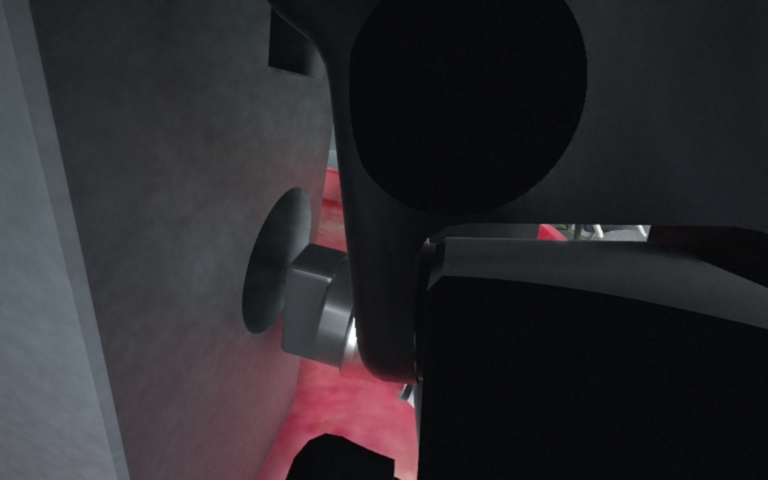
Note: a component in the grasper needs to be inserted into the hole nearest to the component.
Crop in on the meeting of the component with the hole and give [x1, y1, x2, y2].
[150, 120, 480, 450]
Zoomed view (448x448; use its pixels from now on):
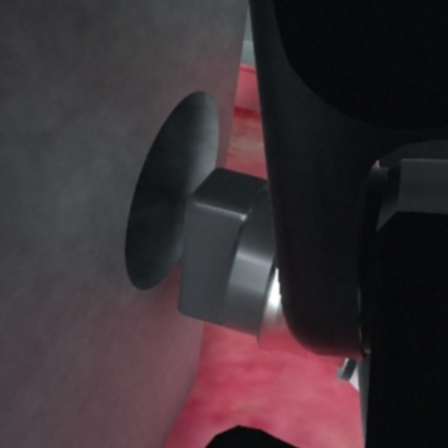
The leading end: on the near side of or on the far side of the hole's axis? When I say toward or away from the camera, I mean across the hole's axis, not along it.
far side
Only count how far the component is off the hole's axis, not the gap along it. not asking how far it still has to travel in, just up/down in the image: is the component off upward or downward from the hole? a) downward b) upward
a
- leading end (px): (194, 238)
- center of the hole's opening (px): (180, 189)
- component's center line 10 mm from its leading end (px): (258, 256)
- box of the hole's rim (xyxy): [125, 90, 218, 290]
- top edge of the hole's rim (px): (211, 97)
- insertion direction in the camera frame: [-0.96, -0.26, 0.06]
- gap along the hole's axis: 2 mm
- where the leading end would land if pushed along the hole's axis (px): (180, 234)
